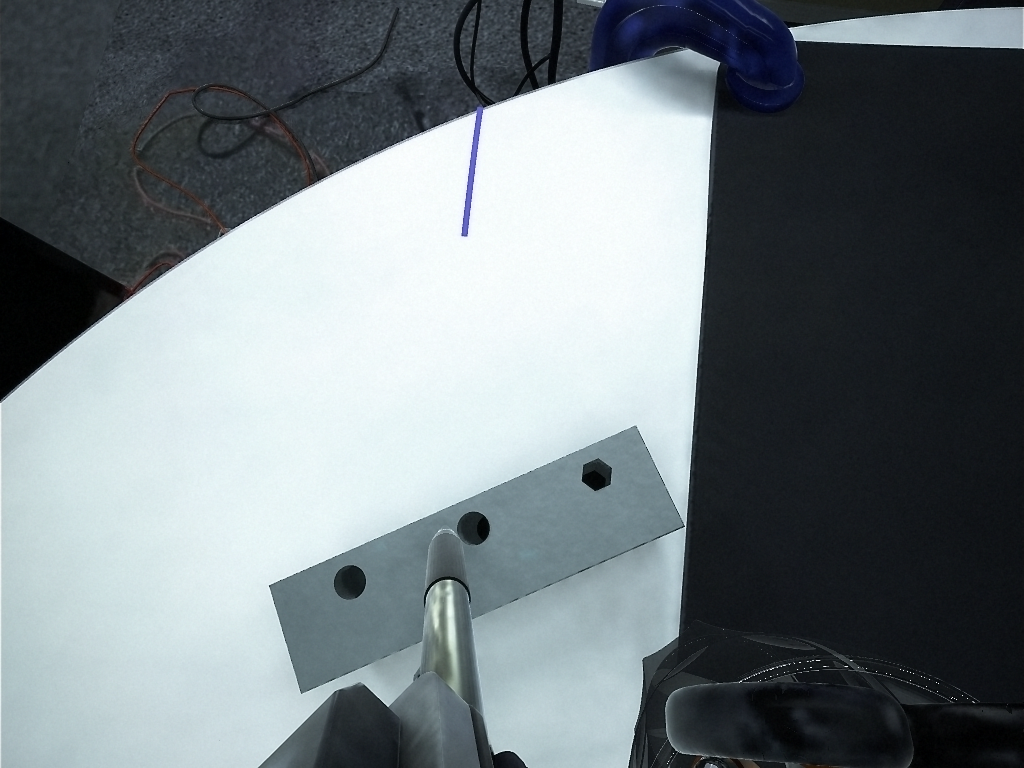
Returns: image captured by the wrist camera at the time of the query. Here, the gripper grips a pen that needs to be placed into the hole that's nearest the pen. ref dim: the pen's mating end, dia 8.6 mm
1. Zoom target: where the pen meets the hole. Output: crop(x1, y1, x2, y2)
crop(370, 470, 510, 610)
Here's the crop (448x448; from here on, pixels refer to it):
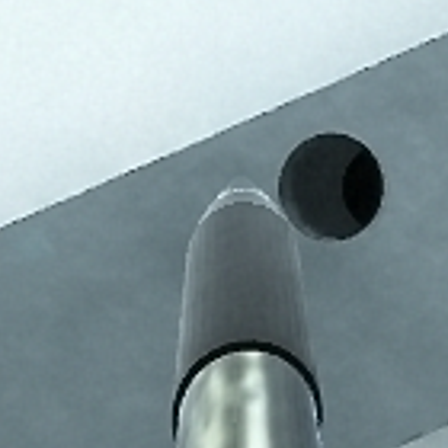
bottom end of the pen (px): (240, 188)
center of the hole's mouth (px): (330, 187)
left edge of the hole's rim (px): (278, 187)
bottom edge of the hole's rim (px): (329, 242)
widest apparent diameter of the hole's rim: 109 px
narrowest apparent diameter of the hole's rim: 104 px
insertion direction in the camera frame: [0.10, 0.23, 0.97]
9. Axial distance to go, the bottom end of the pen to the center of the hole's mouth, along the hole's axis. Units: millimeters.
Unclear from nearly end-on: roughly 0 to 10 mm. A look from the side would help.
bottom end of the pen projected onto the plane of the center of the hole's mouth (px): (254, 188)
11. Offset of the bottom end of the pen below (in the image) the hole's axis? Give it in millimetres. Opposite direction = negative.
0.1
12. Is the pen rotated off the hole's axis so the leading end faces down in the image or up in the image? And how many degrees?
up, 10.9 degrees
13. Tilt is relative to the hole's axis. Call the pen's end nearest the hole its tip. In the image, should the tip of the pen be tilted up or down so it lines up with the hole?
down
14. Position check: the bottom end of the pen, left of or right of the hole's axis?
left
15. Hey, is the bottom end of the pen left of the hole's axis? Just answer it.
yes
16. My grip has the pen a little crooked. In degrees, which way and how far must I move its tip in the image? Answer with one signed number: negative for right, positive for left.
-12.2°
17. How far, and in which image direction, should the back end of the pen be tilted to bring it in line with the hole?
12.2° to the left
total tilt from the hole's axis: 16.4 degrees
